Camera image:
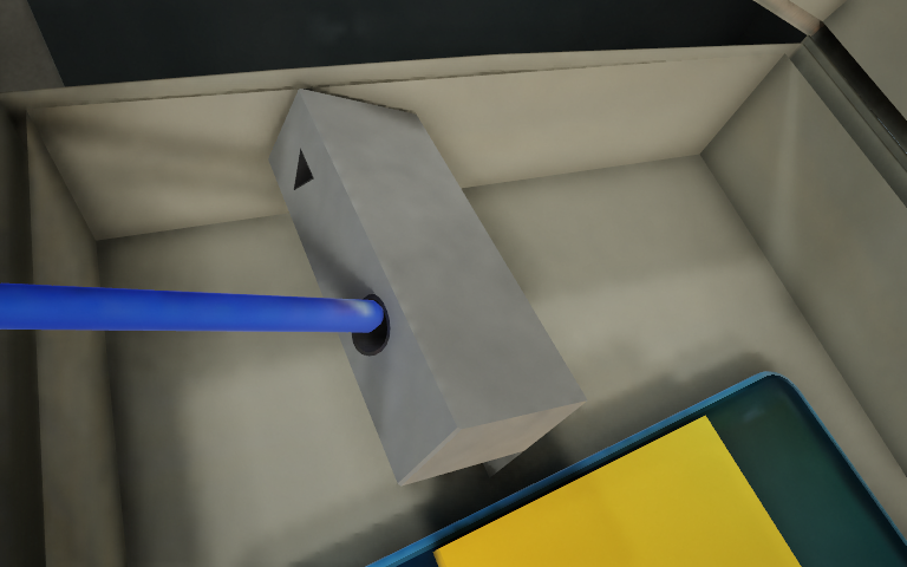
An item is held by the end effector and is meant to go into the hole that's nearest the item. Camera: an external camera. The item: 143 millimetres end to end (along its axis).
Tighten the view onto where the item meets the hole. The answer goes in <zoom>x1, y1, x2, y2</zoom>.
<zoom>200, 180, 450, 430</zoom>
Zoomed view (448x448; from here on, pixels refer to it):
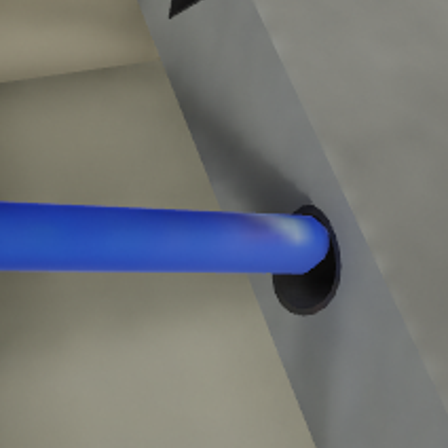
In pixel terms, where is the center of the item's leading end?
[320, 246]
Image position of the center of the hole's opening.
[304, 265]
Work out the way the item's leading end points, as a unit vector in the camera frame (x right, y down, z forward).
[0.80, 0.06, 0.60]
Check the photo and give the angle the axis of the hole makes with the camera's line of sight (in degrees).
57°
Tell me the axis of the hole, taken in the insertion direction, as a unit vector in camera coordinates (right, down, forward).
[0.75, -0.01, 0.66]
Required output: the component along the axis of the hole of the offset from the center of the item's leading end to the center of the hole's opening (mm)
0.1 mm
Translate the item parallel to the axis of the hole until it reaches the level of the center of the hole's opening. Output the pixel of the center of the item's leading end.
[321, 246]
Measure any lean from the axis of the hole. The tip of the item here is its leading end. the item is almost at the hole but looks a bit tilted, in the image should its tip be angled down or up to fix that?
its tip should be angled up.
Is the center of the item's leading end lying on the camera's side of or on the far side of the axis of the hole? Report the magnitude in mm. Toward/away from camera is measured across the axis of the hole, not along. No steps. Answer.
camera's side, 3.7 mm
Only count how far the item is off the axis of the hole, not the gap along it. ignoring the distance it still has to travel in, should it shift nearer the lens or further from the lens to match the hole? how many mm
further from the lens, 3.7 mm
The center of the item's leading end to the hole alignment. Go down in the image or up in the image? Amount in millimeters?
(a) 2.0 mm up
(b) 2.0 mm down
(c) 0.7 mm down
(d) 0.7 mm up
b
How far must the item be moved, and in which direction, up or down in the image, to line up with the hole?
2.0 mm down
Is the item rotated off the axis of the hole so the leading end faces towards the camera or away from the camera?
towards
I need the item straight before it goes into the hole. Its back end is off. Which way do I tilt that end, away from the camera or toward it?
Toward the camera.
